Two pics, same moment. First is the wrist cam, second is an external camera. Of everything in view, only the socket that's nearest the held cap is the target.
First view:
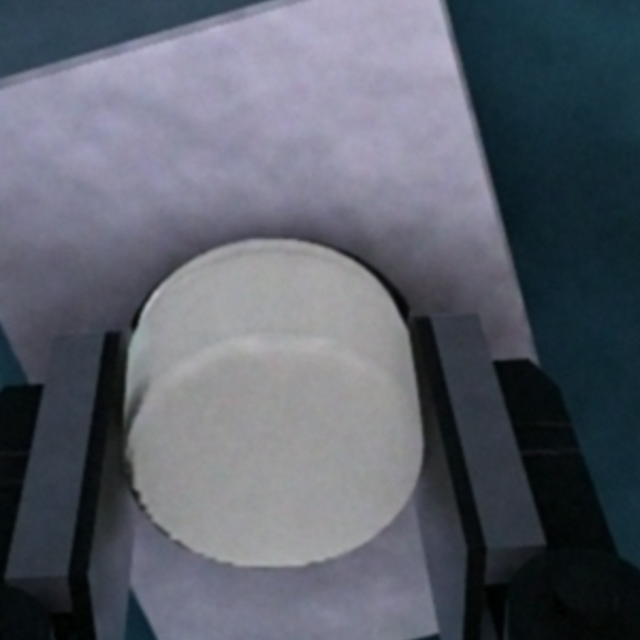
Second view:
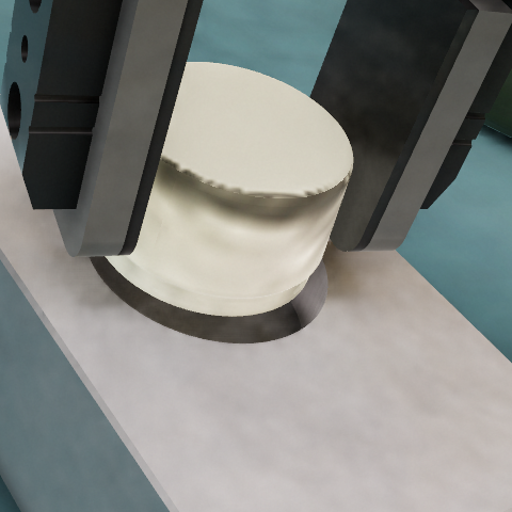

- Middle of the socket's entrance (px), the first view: (273, 364)
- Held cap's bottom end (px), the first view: (270, 352)
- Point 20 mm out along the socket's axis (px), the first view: (280, 483)
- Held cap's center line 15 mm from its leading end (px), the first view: (273, 438)
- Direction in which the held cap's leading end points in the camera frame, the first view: [-0.08, -0.50, 0.86]
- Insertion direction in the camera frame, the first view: [-0.09, -0.50, 0.86]
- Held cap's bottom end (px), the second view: (202, 238)
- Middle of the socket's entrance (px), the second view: (208, 252)
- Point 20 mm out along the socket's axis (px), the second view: (250, 128)
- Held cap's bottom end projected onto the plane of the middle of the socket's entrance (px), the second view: (201, 241)
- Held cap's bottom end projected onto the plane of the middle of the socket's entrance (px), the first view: (270, 349)
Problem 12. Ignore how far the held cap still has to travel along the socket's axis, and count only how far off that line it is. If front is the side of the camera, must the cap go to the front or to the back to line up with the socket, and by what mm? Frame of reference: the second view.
To the front, 1.6 mm.
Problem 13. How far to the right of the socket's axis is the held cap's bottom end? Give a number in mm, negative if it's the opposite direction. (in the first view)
-0.3
